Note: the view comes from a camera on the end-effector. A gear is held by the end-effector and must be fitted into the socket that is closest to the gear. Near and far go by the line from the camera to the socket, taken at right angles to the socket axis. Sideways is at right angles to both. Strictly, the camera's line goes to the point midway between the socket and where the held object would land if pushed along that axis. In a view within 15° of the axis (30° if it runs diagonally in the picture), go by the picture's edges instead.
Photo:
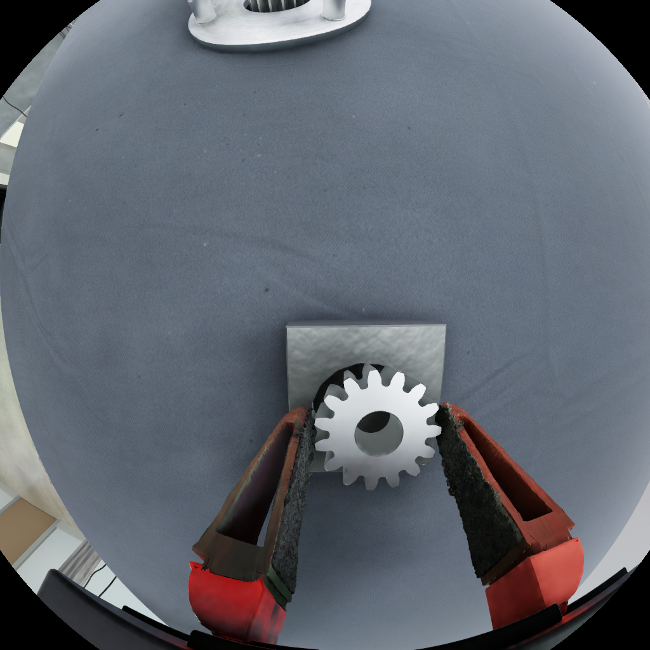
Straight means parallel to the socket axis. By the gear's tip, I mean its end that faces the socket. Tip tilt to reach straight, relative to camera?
12.5° toward the camera.

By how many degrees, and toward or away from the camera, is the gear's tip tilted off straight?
12.5 degrees, away from the camera.

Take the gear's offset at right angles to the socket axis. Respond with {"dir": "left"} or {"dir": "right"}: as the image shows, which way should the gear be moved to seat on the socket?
{"dir": "left"}

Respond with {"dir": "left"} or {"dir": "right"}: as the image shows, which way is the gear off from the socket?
{"dir": "right"}
